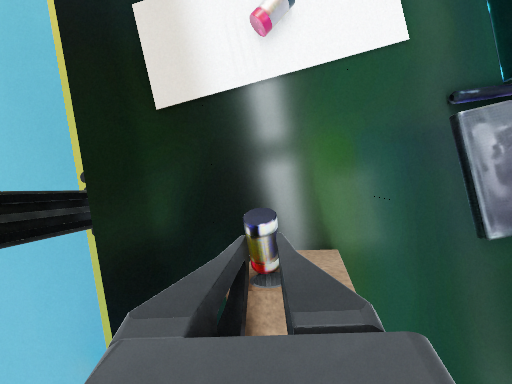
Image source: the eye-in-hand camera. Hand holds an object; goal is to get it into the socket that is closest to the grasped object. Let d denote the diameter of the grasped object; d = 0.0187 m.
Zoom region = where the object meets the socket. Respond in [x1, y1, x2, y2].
[220, 180, 330, 290]
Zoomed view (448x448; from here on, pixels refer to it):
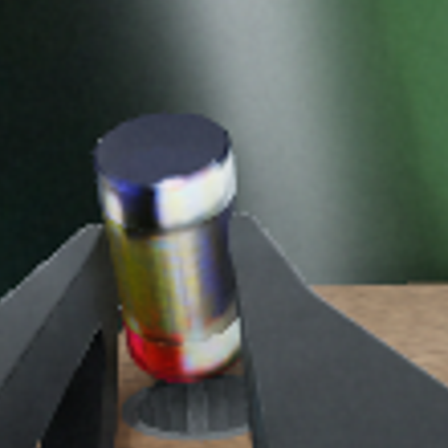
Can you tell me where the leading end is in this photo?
(189, 337)
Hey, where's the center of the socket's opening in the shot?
(203, 404)
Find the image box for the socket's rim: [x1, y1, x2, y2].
[135, 379, 272, 434]
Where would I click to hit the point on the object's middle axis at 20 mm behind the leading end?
(173, 228)
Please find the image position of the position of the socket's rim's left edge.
(135, 409)
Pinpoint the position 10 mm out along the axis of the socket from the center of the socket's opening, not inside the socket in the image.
(197, 335)
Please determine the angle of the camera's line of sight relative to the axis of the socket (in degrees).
68
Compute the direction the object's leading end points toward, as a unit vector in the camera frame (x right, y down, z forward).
[0.13, 0.90, 0.43]
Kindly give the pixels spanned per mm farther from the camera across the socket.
2.8
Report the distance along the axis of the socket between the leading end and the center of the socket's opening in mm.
7.9 mm
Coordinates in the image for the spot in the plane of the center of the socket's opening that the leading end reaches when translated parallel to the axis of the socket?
(193, 389)
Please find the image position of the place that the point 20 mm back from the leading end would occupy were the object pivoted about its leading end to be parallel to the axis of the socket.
(177, 204)
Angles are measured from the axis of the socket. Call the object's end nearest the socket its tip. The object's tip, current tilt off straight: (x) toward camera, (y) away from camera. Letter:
y
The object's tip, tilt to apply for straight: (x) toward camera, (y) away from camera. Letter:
x
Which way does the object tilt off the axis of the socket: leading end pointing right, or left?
Right
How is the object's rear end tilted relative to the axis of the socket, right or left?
Left
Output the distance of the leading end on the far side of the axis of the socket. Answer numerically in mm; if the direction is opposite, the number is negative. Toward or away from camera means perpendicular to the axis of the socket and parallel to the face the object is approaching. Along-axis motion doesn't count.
5.9
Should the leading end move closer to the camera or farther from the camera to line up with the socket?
Closer
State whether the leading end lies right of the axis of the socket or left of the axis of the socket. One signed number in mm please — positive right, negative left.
-1.3
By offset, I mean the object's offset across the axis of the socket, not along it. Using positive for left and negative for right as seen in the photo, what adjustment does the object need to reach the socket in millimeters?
-1.3 mm
